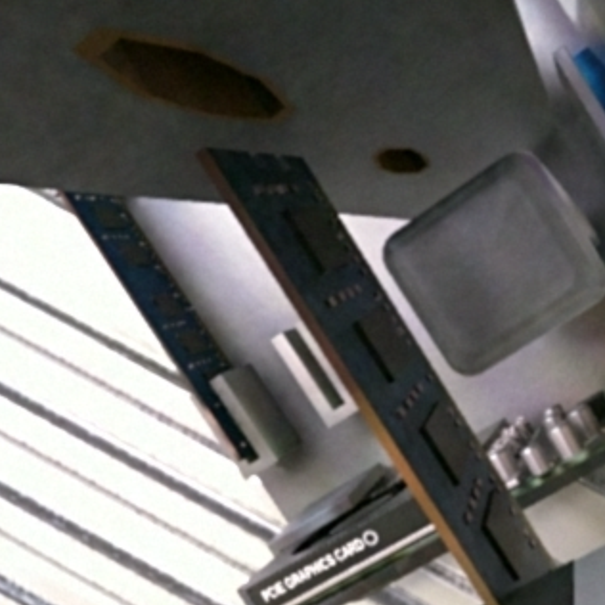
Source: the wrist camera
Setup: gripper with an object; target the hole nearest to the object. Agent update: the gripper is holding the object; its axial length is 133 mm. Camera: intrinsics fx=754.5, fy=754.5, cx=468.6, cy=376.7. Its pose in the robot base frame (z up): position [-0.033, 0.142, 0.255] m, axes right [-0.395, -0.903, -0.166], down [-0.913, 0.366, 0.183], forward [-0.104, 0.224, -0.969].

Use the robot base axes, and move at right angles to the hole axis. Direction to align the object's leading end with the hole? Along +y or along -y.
-y
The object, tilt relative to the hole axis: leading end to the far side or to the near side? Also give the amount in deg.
5.0° to the near side
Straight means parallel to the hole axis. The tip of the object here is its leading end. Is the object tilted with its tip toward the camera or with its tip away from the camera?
It's tilted 5.0° with its tip toward the camera.
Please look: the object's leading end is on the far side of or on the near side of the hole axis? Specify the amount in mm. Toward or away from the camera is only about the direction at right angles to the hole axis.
14.2 mm to the far side
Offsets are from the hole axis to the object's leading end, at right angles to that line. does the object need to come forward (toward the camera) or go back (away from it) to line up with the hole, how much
forward, 14.2 mm
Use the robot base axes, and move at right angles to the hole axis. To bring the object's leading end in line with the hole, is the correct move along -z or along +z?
+z
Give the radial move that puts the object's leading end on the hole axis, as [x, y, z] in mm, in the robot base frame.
[0.7, -4.1, 13.6]
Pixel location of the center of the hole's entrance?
(210, 87)
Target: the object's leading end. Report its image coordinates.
(257, 155)
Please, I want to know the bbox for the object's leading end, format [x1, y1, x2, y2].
[194, 147, 302, 161]
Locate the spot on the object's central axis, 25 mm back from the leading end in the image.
(368, 332)
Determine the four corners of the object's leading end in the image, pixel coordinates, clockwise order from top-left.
(194, 154), (204, 147), (302, 156), (295, 161)
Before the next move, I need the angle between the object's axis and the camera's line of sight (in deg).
77.2
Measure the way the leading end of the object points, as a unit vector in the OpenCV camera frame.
[-0.52, -0.84, -0.15]
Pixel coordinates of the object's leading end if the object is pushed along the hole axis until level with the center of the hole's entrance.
(240, 130)
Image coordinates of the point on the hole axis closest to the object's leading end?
(229, 118)
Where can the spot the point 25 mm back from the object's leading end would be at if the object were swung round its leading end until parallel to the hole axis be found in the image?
(369, 330)
